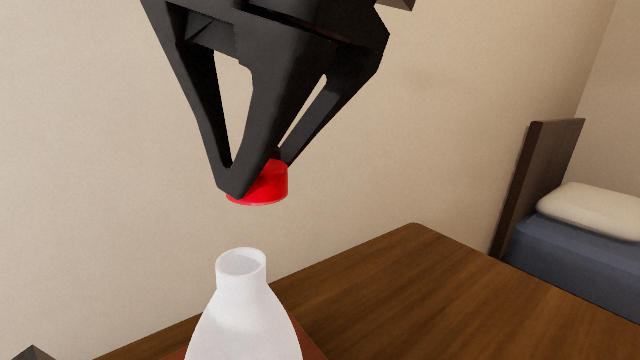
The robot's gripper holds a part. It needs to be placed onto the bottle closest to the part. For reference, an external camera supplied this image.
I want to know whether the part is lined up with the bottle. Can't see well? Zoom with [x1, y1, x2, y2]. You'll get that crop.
[190, 170, 360, 340]
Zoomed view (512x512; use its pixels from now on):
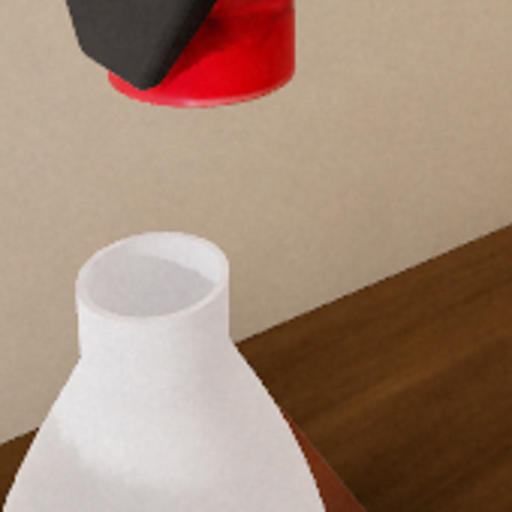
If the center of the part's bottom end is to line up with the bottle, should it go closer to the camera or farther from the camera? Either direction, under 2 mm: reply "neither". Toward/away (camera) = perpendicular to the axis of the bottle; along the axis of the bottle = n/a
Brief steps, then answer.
Leading end at [204, 71], bottle at [154, 273]
Gap along the axis ≈ 31.7 mm
Pushed straight on, it lands at [206, 230]
Its miss has a component of 37.4 px farther from the camera
Scale that way ≈ 3.3 px/mm
Offset = 37.4 / 3.3 = 11.3 mm
Answer: Closer
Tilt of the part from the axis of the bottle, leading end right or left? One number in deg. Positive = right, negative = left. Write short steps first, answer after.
Leading end at [204, 71]
10 mm back along its center line: [202, 15]
If it were straight, that would be at [203, 15]
The difference has a component of 0.9 px left
At about 6.14 px/mm, that's 0.9 / 6.14 = 0.1 mm
Its tail end leans asin(0.1 / 10) = 1° that way, so its leading end points right
Answer: 1
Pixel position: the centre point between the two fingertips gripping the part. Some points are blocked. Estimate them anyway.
[185, 35]
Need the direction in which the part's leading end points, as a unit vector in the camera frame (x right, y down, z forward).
[-0.04, 0.95, 0.32]
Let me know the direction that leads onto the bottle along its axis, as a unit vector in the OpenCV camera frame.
[-0.06, 0.94, 0.33]
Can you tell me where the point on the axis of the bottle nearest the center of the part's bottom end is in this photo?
[147, 101]
